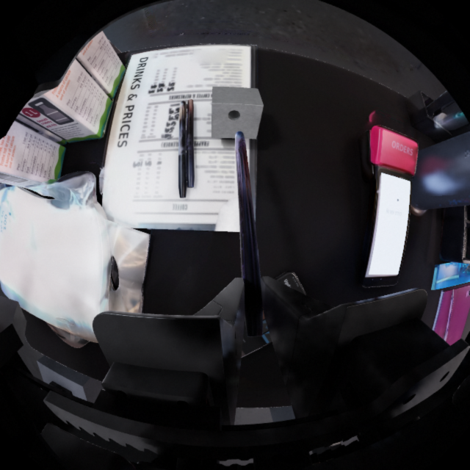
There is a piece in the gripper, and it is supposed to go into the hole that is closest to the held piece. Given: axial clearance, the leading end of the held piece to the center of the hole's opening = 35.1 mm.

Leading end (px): (239, 134)
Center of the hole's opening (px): (234, 115)
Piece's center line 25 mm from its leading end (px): (240, 149)
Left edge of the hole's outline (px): (227, 116)
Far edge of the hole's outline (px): (234, 120)
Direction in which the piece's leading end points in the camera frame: [-0.04, -0.87, 0.49]
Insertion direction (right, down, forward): [-0.06, -0.91, 0.41]
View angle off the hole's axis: 33°
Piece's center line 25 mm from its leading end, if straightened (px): (241, 152)
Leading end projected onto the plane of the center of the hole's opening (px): (236, 114)
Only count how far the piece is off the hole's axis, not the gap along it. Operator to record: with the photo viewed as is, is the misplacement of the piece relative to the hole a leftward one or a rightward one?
Rightward
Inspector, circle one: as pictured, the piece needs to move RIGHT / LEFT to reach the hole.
Left
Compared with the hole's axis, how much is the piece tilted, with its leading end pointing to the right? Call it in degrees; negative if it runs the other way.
1
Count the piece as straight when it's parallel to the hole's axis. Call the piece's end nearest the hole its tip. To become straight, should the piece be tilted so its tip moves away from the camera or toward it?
It should be tilted so its tip moves toward the camera.
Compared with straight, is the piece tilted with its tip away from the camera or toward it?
It's tilted with its tip away from the camera.
